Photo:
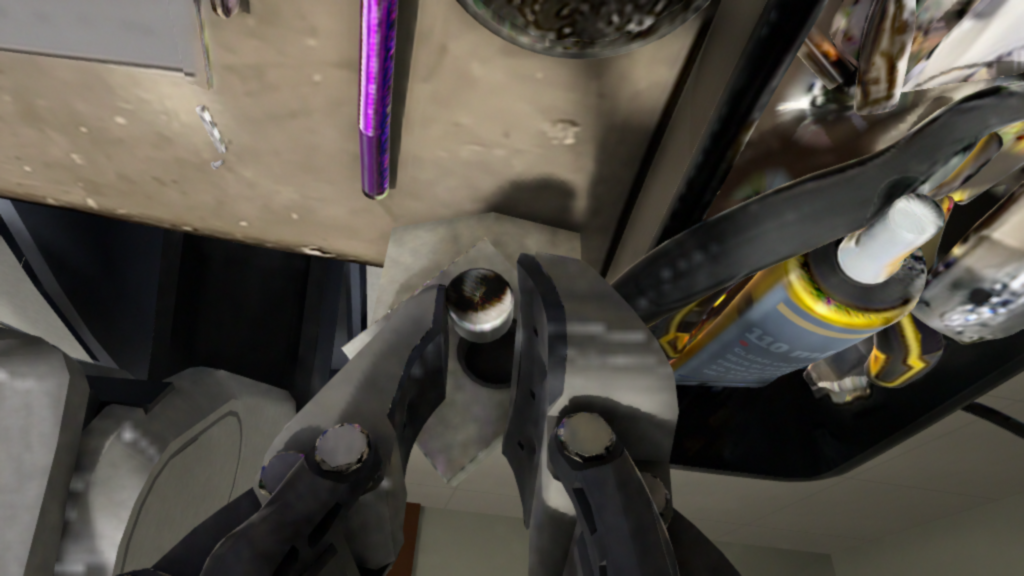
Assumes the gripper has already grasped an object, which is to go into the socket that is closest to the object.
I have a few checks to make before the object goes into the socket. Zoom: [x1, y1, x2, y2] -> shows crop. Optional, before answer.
[380, 260, 560, 440]
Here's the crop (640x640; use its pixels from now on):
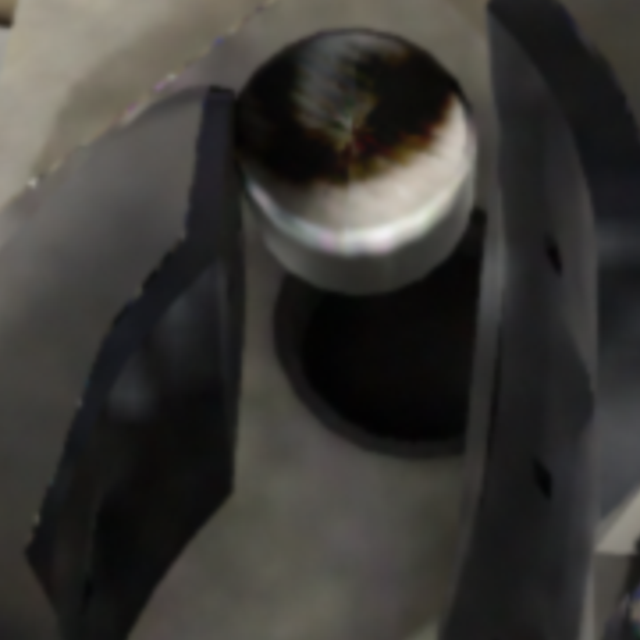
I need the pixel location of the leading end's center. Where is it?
[361, 195]
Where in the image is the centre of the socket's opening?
[419, 324]
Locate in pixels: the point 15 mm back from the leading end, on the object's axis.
[355, 136]
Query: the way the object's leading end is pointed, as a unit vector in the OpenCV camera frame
[-0.03, 0.28, 0.96]
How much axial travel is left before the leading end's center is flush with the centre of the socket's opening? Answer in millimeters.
Can't tell exactly when looking along the axis: about 14 to 30 mm. A side view would help.
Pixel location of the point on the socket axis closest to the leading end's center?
[411, 262]
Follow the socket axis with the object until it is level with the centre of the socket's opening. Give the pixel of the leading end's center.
[374, 263]
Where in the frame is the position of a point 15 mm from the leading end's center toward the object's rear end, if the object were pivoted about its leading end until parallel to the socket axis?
[347, 118]
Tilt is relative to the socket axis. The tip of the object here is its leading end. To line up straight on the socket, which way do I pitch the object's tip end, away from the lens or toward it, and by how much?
Toward the lens, 4.4°
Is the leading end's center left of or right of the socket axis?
left
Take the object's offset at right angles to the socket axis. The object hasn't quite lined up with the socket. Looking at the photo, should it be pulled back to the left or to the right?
It should be pulled back to the right.
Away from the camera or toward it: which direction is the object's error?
Away from the camera.
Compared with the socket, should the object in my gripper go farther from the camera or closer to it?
It should go closer to the camera.
